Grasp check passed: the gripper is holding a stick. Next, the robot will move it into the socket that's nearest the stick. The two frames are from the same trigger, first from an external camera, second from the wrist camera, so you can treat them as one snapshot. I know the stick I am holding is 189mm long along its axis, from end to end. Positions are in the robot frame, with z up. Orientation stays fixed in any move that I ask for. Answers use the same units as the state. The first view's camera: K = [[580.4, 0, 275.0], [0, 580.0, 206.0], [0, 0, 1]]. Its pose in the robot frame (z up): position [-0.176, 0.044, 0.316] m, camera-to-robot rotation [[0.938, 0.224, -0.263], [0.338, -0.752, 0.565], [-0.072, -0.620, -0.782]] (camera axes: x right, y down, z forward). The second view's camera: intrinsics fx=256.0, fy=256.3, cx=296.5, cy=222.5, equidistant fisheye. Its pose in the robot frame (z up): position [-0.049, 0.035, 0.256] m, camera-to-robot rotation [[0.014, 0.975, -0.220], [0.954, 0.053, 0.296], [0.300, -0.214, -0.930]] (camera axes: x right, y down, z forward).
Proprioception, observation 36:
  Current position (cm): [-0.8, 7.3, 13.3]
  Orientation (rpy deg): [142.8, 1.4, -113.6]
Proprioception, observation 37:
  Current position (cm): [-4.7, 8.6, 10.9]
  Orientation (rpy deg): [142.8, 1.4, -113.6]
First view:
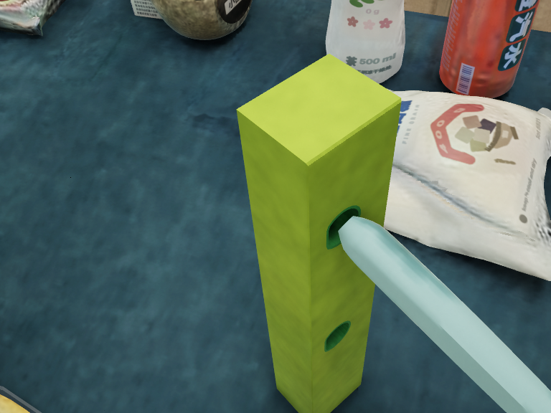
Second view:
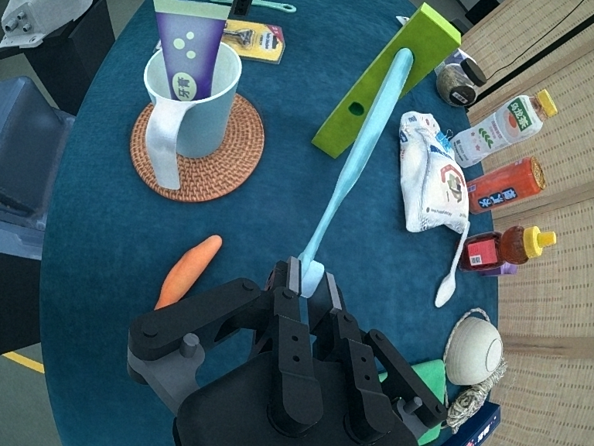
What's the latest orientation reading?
[142.8, 1.4, -113.6]

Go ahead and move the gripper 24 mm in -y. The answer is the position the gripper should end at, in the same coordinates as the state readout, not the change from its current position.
[-4.7, 6.2, 10.9]

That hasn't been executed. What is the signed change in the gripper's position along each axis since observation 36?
[-3.9, 1.3, -2.4]
